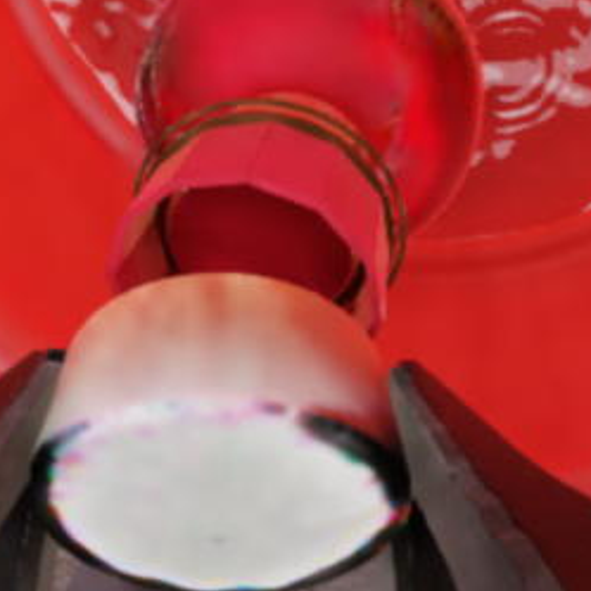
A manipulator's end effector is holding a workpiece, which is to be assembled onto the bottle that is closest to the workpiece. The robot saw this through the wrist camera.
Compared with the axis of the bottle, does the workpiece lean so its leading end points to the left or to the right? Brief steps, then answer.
Leading end at (223, 393)
20 mm back along its center line: (218, 507)
If it were straight, that would be at (183, 500)
The difference has a component of 35.0 px to the right
At about 8.2 px/mm, that's 35.0 / 8.2 = 4.3 mm
Its rear end leans asin(4.3 / 20) = 12° that way, so its leading end points to the left
Final answer: Left
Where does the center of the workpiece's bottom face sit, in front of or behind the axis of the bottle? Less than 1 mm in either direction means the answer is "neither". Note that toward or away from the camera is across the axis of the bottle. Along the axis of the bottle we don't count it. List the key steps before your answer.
Leading end at (223, 393), bottle at (239, 301)
Gap along the axis ≈ 6.6 mm
Pushed straight on, it lands at (233, 364)
Its miss has a component of 61.4 px away from the viewer
Scale that way ≈ 5.07 px/mm
Offset = 61.4 / 5.07 = 12.1 mm
Final answer: Behind
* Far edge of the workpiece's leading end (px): (189, 479)
